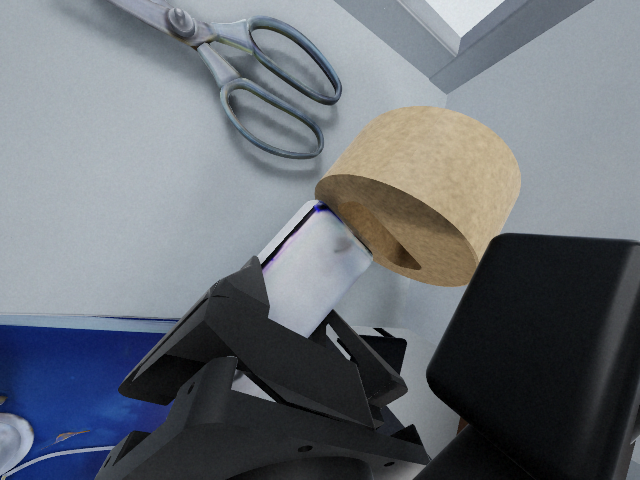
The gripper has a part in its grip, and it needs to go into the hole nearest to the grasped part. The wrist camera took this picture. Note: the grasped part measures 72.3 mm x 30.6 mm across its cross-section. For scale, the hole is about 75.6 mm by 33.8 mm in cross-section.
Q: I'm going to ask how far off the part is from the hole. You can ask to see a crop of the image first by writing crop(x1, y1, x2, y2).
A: crop(230, 80, 500, 350)
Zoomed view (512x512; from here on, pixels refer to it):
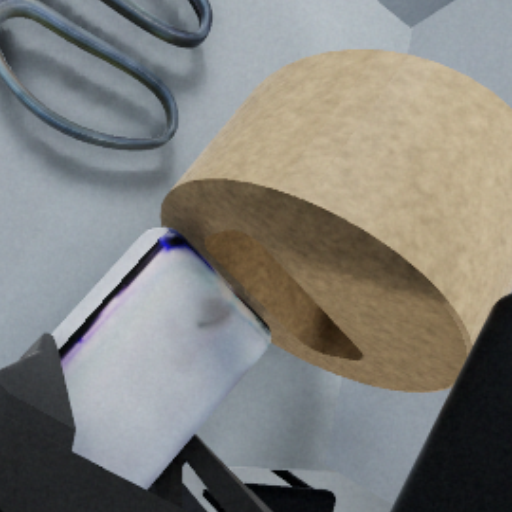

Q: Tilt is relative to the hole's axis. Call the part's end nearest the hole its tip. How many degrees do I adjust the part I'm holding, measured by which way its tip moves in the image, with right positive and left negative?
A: -6°

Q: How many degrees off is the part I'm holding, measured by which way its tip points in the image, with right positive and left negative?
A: 6°

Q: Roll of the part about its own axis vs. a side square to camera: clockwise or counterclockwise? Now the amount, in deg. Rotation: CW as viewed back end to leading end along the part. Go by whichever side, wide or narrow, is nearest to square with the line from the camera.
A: 23 degrees clockwise

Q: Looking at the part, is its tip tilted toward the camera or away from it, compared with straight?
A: toward

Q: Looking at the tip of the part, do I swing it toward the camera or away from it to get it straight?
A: Away

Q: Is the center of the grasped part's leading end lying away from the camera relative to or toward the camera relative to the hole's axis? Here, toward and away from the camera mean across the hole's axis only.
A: Away

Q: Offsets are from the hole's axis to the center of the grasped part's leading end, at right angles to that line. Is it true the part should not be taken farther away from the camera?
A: Yes
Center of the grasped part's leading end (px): (219, 278)
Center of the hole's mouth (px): (283, 300)
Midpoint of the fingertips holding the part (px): (113, 392)
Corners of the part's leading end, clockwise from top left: (161, 226), (176, 225), (276, 329), (251, 319)
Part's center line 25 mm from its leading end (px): (180, 322)
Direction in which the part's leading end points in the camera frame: [0.66, -0.75, 0.08]
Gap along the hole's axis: 2.1 mm
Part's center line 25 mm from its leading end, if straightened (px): (185, 324)
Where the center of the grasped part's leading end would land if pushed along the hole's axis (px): (221, 274)
